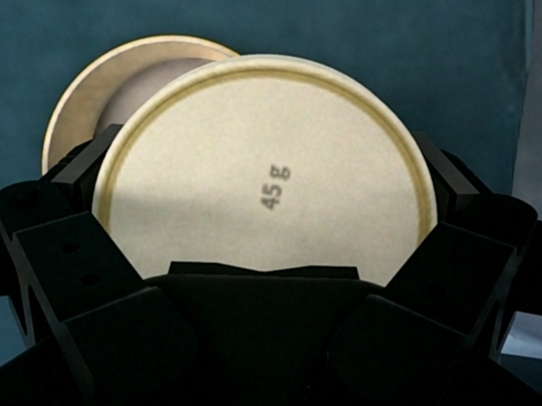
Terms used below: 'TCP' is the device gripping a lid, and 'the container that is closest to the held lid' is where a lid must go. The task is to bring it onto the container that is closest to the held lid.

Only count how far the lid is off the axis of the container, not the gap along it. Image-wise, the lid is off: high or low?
Low
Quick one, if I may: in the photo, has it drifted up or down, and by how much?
Down, 10.5 mm
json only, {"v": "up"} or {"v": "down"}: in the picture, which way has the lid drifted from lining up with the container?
{"v": "down"}
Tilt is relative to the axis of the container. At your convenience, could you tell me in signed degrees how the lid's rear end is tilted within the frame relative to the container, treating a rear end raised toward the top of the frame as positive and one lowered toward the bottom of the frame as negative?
-14°
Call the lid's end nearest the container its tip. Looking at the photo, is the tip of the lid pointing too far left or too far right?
It's pointing too far left.
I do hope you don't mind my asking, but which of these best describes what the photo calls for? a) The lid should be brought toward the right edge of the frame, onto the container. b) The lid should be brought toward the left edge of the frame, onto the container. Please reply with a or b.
b
